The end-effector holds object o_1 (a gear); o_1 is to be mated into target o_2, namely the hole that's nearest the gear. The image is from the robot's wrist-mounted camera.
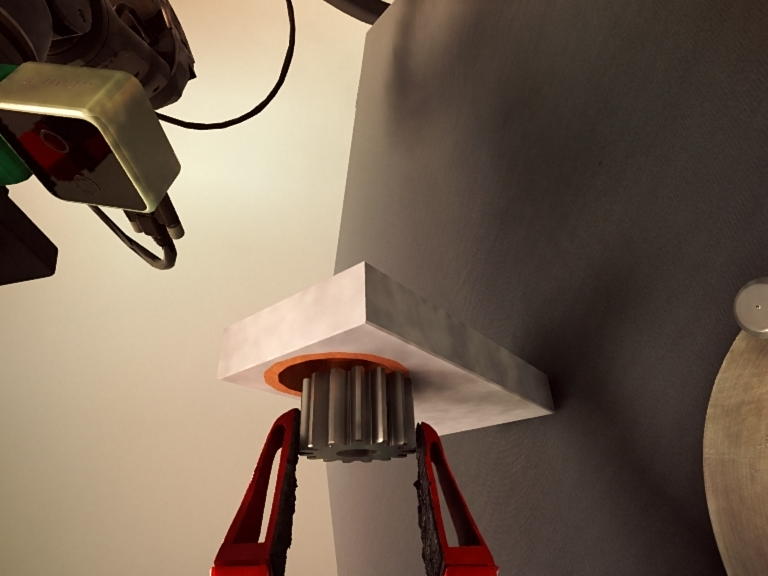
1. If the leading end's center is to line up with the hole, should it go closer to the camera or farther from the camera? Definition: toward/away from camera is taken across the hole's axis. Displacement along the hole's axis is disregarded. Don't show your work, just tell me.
Closer
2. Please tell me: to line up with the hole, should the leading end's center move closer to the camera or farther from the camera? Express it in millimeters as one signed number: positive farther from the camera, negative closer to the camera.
-5.9
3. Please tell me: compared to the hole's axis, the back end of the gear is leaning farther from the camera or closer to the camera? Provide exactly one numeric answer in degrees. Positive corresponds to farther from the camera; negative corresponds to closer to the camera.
0
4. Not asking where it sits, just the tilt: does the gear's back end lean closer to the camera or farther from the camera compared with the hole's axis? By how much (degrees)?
0 deg
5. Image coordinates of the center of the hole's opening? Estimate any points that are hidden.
[337, 379]
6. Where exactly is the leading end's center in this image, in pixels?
[357, 384]
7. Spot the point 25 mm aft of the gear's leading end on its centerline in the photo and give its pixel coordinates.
[357, 452]
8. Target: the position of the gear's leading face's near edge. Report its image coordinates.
[358, 364]
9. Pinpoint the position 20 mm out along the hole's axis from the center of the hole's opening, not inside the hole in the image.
[337, 434]
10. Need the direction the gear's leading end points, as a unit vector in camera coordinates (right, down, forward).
[-0.03, -0.87, 0.50]
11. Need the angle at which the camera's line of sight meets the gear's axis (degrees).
72 deg
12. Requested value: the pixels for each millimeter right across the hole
2.7
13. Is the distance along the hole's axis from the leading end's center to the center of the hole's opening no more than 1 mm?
Yes
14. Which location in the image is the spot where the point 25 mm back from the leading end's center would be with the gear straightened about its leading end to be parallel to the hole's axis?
[358, 452]
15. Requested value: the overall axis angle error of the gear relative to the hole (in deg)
1 deg
